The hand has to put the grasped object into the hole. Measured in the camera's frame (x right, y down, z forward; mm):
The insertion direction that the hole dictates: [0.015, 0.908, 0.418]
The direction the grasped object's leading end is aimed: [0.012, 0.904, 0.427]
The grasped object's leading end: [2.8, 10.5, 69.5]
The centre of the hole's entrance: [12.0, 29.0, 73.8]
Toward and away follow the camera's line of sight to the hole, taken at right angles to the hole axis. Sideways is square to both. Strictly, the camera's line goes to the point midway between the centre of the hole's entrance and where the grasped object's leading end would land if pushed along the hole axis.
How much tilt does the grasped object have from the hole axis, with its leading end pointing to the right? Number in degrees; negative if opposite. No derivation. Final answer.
0

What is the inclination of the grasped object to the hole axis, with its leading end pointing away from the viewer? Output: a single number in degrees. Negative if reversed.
+1

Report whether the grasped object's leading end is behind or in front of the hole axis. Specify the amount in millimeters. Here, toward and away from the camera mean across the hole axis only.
3 mm behind

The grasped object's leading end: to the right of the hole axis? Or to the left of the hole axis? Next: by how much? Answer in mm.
9 mm left
